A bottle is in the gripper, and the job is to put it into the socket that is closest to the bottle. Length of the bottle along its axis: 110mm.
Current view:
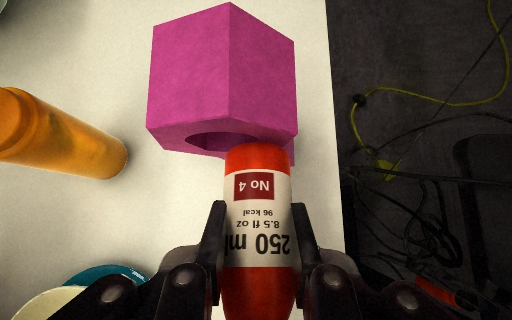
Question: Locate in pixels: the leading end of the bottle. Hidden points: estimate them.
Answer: (257, 153)
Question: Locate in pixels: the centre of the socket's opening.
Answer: (223, 143)
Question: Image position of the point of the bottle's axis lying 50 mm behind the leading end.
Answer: (258, 258)
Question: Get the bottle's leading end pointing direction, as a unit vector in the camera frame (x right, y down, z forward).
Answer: [-0.01, -0.92, 0.40]
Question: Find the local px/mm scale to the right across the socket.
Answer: 2.0
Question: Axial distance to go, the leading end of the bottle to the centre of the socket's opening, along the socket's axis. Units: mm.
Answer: 4.2 mm
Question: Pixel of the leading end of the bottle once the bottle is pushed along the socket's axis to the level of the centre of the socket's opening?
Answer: (257, 146)
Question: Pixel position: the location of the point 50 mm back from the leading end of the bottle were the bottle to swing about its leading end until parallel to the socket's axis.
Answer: (258, 256)
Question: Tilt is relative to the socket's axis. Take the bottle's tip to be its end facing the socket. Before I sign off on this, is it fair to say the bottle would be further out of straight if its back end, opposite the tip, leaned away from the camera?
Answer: No
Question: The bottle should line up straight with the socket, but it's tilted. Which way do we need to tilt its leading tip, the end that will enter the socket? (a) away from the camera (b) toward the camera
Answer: b
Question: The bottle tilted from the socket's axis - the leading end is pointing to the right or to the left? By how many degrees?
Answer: right, 1 deg
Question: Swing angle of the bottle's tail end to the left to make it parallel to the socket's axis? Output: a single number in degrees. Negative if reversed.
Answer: -1
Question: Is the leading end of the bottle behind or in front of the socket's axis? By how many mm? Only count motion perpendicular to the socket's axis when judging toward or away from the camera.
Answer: behind, 5.4 mm
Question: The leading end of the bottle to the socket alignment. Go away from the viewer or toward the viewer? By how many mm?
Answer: toward, 5.4 mm
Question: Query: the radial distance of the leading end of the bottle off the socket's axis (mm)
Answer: 17.6 mm
